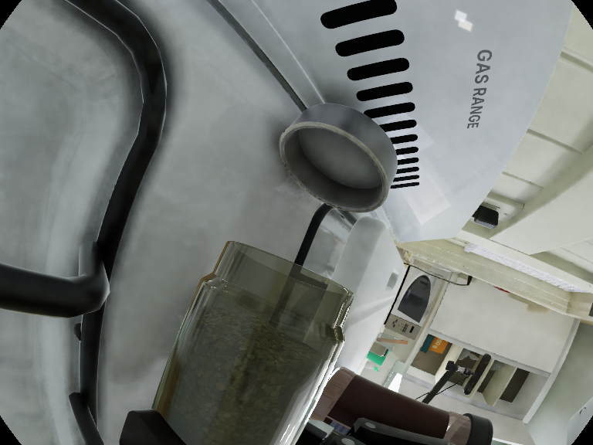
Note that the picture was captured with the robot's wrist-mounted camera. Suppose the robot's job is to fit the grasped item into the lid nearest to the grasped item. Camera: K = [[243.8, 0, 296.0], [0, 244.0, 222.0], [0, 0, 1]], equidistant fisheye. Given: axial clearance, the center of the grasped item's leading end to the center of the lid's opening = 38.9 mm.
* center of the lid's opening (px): (329, 173)
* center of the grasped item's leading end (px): (290, 270)
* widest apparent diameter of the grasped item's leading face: 139 px
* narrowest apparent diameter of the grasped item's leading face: 15 px
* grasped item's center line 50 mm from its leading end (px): (227, 413)
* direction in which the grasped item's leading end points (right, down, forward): [0.38, -0.88, 0.29]
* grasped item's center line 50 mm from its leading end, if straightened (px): (202, 406)
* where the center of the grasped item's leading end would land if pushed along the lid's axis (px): (347, 175)
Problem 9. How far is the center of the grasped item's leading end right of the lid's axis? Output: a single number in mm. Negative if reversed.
5.8
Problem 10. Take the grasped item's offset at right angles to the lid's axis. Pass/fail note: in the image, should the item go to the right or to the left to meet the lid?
To the left
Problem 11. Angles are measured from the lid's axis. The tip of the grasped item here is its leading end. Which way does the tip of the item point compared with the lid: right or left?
Left
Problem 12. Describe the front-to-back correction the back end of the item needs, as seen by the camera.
Leaning toward the camera
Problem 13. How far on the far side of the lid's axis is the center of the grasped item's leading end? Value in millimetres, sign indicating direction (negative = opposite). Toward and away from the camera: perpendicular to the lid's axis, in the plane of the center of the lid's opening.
-4.7
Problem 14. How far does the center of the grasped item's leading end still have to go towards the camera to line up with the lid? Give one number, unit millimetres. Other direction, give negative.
-4.7
